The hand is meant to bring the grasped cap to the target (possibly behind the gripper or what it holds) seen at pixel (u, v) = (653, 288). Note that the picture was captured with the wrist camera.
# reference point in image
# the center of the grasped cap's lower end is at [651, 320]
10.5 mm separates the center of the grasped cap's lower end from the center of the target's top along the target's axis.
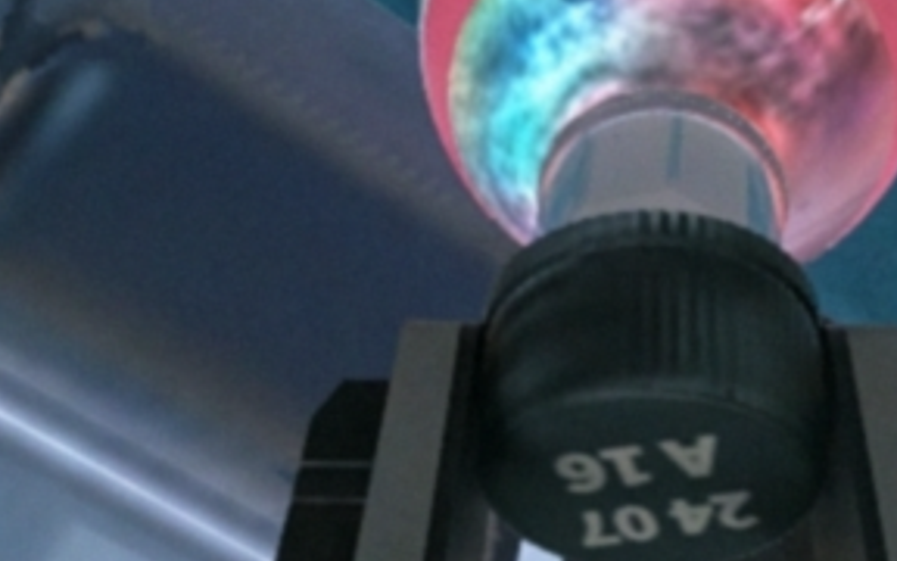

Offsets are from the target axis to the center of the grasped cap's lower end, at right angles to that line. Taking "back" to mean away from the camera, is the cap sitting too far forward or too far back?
too far forward
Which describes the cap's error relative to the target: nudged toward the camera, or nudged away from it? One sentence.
It's nudged toward the camera.
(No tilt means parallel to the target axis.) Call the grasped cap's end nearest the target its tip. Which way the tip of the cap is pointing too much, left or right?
It points too much to the left.
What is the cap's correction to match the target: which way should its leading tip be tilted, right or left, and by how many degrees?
Right, 5 degrees
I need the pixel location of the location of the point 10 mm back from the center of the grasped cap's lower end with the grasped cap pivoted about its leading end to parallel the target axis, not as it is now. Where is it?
[644, 385]
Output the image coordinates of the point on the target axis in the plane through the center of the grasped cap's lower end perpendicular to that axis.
[647, 349]
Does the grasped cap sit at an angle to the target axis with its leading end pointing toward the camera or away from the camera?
Toward
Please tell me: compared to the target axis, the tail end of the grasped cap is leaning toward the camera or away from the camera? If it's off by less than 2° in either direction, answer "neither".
Away
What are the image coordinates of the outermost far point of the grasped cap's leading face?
[637, 416]
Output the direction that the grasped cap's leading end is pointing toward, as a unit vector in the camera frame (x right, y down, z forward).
[0.00, -0.78, 0.63]
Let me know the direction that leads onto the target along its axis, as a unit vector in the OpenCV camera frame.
[0.07, -0.55, 0.83]
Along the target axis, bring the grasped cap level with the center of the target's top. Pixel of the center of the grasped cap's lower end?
[657, 259]
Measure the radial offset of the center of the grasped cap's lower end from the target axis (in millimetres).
3.4 mm
